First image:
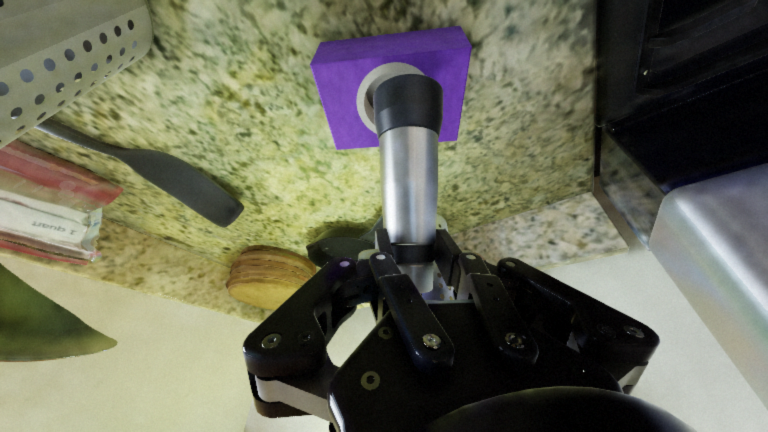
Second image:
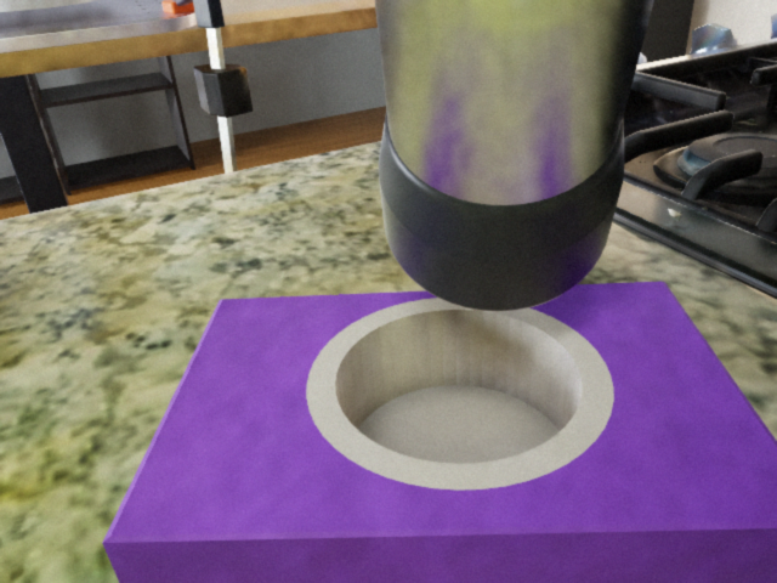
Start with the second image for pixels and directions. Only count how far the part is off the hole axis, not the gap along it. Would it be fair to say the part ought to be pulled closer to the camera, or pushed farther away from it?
pulled

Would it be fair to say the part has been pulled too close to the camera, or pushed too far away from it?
pushed

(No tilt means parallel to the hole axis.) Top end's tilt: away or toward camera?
toward

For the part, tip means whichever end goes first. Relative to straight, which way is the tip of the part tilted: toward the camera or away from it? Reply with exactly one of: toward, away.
away

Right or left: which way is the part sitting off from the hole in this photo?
right

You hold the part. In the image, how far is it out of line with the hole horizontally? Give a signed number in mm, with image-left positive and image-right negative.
-8.5 mm
